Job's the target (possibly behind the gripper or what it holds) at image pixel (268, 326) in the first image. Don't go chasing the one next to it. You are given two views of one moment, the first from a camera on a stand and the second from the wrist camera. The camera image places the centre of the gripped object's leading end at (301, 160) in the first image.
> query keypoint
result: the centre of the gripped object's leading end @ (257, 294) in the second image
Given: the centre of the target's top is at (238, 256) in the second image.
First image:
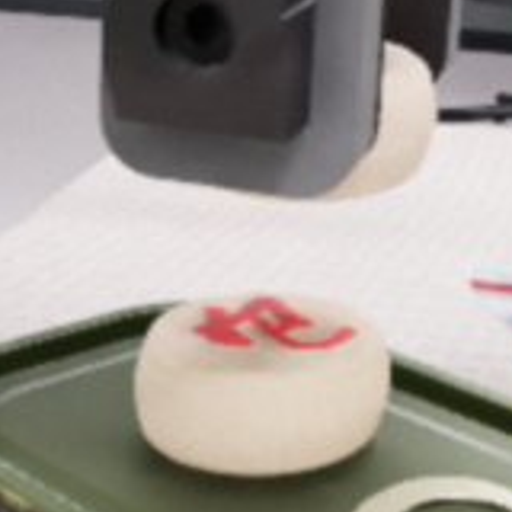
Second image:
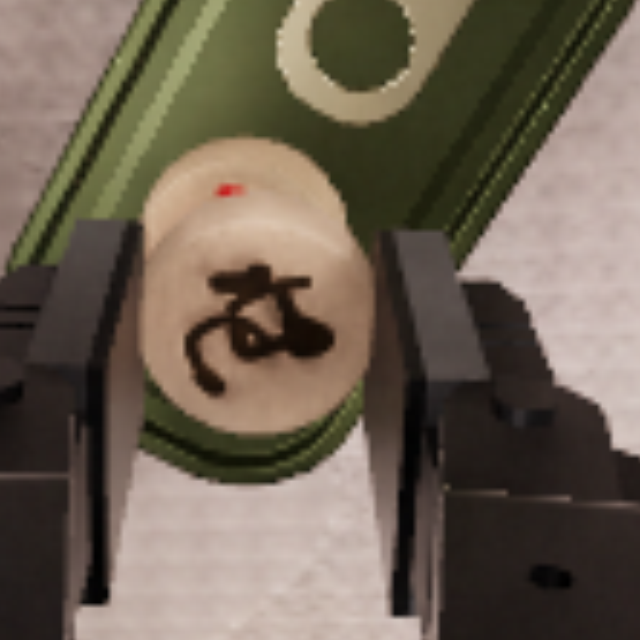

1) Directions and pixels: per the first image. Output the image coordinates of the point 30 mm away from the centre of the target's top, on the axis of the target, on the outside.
(291, 30)
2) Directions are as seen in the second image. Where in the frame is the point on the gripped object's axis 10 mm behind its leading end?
(256, 332)
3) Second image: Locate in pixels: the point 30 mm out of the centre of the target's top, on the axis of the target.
(201, 369)
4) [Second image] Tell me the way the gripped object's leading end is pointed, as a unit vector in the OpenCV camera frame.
[0.02, -0.36, 0.93]
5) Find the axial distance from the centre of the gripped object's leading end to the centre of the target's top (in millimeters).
18.3 mm
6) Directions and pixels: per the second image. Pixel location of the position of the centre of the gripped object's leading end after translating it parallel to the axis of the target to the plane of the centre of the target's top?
(275, 232)
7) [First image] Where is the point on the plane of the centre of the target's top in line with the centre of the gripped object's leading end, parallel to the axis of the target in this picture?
(286, 346)
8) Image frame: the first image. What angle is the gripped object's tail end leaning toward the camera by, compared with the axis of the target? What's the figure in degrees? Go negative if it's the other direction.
+6.2
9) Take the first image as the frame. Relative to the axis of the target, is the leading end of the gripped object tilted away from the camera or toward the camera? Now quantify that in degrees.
Away, 6.2°
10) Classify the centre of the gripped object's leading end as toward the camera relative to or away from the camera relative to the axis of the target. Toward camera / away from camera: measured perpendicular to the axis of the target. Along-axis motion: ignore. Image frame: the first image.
Toward
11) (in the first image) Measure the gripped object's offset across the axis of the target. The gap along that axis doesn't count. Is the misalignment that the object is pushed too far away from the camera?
No
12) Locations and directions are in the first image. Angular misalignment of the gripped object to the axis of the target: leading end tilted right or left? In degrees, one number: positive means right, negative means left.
+0.7
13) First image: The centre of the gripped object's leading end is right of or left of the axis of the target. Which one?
Right
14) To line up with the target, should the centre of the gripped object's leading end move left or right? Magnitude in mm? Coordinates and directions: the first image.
Left, 1.9 mm
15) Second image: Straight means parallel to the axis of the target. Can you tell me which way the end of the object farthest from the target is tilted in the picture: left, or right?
Right
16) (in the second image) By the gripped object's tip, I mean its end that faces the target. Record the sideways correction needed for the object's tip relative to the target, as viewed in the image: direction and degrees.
Right, 5.6°
